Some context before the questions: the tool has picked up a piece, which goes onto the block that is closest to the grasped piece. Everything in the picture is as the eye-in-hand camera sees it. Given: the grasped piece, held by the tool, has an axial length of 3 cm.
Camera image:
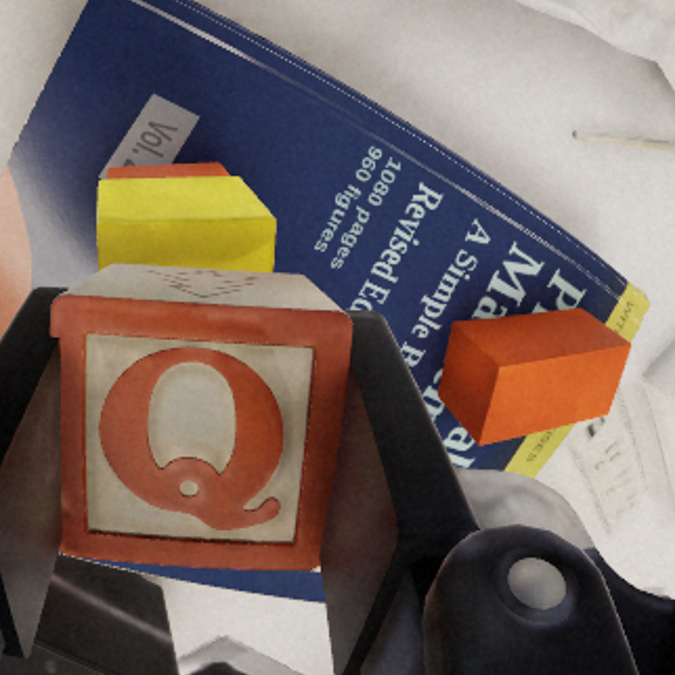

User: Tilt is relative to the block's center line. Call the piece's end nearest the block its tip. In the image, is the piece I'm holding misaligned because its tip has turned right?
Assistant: Yes

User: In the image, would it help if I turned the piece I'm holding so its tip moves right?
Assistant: No

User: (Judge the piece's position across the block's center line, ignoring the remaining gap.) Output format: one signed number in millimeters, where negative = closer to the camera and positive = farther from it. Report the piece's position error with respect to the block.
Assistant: 2.4

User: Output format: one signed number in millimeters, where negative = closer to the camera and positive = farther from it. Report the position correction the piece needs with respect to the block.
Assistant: -2.4

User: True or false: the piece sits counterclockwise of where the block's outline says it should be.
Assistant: False.

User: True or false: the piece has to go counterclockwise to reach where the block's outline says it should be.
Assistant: True.

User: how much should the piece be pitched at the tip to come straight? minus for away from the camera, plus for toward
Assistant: +18°

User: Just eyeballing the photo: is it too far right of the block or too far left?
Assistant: It's too far left.

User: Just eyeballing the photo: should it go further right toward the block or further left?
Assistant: It should go further right.

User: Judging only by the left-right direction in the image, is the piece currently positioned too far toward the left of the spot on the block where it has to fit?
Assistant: Yes
